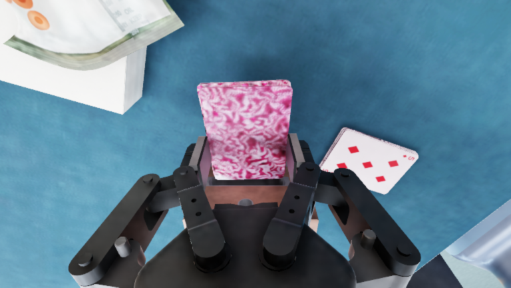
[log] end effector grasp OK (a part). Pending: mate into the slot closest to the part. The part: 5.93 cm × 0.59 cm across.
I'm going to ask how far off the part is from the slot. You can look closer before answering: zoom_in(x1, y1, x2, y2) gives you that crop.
zoom_in(120, 30, 330, 240)
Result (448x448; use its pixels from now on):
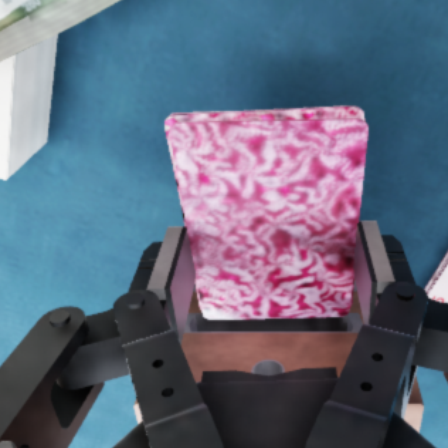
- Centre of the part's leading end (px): [276, 313]
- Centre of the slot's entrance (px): [270, 322]
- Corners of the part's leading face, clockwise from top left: [207, 309], [345, 305], [347, 316], [206, 321]
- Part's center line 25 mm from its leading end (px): [274, 268]
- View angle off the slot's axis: 49.7 degrees
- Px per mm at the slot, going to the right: 2.5
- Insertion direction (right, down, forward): [0.01, 0.85, 0.53]
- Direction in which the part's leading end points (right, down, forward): [0.02, 0.73, 0.68]
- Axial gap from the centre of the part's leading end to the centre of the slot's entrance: 1.9 mm
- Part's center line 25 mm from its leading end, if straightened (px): [275, 260]
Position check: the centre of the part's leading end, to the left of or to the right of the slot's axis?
Right
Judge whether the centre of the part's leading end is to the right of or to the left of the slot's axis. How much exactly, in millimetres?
Right, 2.5 mm
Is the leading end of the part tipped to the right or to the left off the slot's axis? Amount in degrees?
Right, 1.2 degrees
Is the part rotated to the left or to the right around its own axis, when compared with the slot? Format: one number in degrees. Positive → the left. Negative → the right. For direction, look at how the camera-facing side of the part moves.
-1.6
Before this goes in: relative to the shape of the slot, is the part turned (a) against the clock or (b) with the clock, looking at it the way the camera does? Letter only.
a
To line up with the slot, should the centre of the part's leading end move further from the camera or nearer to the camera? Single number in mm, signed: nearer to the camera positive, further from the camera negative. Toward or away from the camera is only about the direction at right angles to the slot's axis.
3.6
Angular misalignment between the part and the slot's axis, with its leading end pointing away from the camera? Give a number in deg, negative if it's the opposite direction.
11.0
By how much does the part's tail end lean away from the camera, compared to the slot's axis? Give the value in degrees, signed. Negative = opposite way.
-11.0
